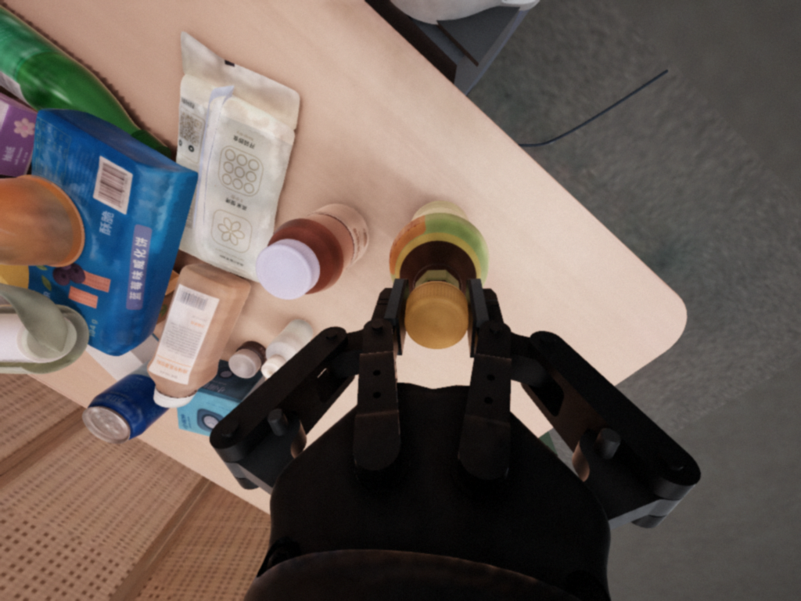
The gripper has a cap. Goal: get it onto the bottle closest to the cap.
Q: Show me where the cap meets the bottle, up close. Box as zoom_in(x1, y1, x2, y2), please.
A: zoom_in(380, 250, 480, 350)
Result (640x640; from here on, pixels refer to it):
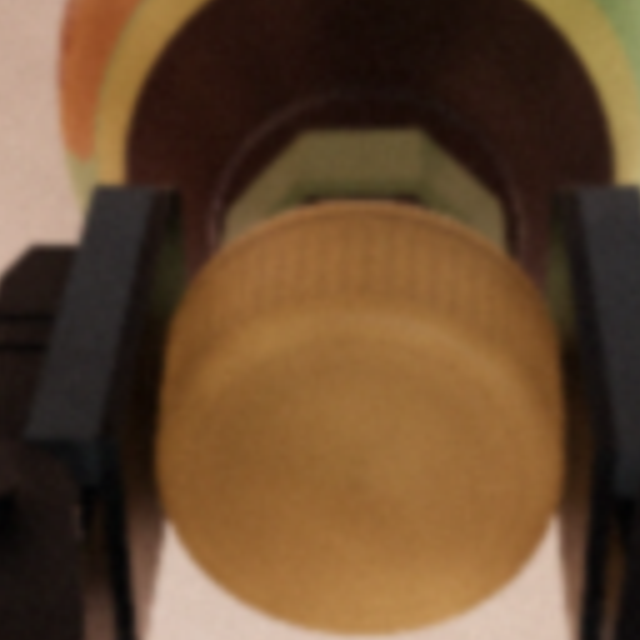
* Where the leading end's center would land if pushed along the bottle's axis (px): (362, 316)
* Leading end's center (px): (361, 369)
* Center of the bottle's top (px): (362, 313)
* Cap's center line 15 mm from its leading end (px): (357, 472)

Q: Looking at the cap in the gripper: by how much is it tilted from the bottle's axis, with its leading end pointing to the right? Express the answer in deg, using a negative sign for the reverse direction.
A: 0
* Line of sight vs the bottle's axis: 23°
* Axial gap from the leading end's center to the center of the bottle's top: 0.0107 m

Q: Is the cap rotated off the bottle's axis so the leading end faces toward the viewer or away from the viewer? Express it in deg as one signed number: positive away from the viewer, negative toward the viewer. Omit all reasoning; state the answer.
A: -6

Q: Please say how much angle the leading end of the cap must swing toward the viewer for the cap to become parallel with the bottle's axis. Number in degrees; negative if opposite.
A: -6

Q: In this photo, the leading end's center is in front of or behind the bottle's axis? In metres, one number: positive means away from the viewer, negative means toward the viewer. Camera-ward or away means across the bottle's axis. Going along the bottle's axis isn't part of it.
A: 0.0003
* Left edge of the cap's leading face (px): (166, 363)
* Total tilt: 6°
